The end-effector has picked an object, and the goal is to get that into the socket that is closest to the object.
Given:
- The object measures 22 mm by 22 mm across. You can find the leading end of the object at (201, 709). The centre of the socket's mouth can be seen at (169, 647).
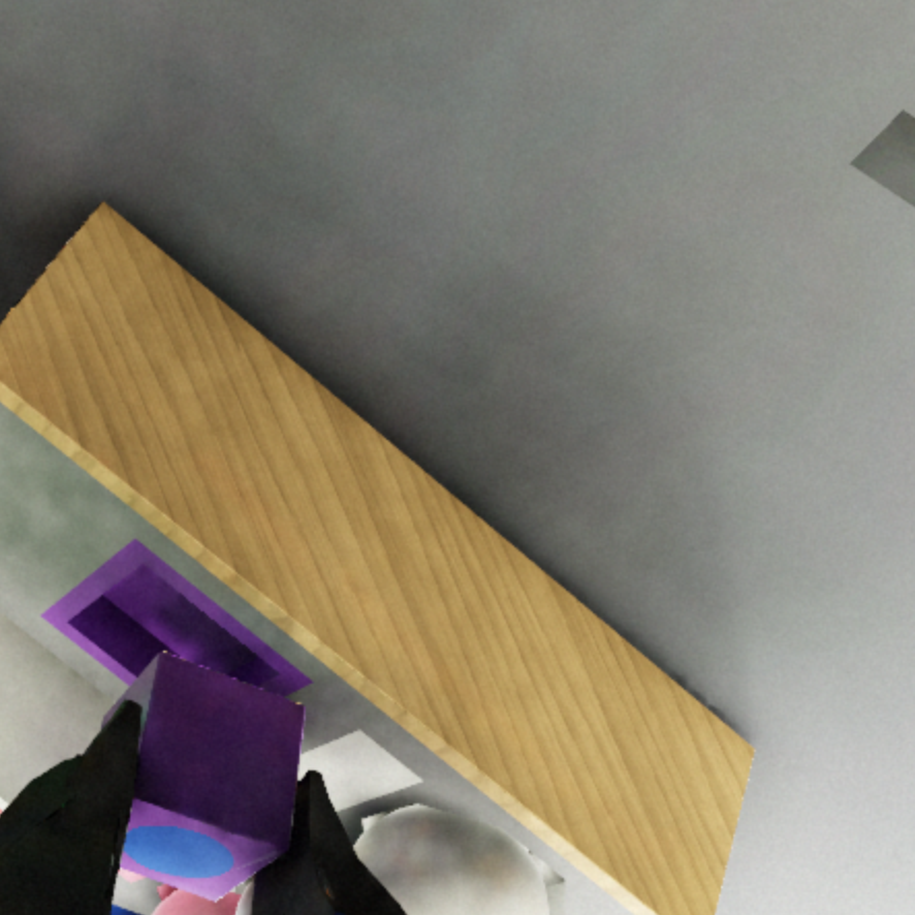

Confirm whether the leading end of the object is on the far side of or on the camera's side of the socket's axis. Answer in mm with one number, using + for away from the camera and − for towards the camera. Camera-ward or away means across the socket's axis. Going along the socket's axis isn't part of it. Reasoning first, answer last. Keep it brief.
Leading end at (201, 709), socket at (169, 647)
Gap along the axis ≈ 7.8 mm
Pushed straight in, it lands at (223, 669)
Its miss has a component of 8.0 px towards the camera
Scale that way ≈ 3.65 px/mm
Offset = 8.0 / 3.65 = 2.2 mm
Answer: -2.2

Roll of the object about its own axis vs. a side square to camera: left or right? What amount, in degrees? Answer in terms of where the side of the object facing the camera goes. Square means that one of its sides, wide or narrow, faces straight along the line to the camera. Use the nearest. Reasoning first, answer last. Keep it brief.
Across its leading end, its midline runs from (130, 682) to (271, 736)
Square to the camera, that would run from (124, 695) to (279, 724)
So it's rolled about 20° right
Answer: 20° right

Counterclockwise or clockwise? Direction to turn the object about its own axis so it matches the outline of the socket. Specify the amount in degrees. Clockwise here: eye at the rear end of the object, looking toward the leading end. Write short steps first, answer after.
Across its leading end, its midline runs from (130, 682) to (271, 736)
Matched to the socket, that would run from (136, 677) to (265, 740)
So it's rolled about 9° counterclockwise
Answer: 9° clockwise

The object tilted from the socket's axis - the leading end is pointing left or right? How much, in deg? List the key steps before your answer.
Leading end at (201, 709)
20 mm back along its center line: (179, 838)
If it were straight, that would be at (139, 823)
The difference has a component of 42.2 px right
At about 7.64 px/mm, that's 42.2 / 7.64 = 5.5 mm
Its rear end leans asin(5.5 / 20) = 16° that way, so its leading end points left
Answer: 16° left
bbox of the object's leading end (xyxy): [102, 647, 308, 765]
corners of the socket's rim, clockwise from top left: (65, 620), (144, 563), (282, 676), (191, 721)
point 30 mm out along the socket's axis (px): (73, 810)
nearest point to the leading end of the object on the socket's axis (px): (146, 686)
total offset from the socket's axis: 8.7 mm
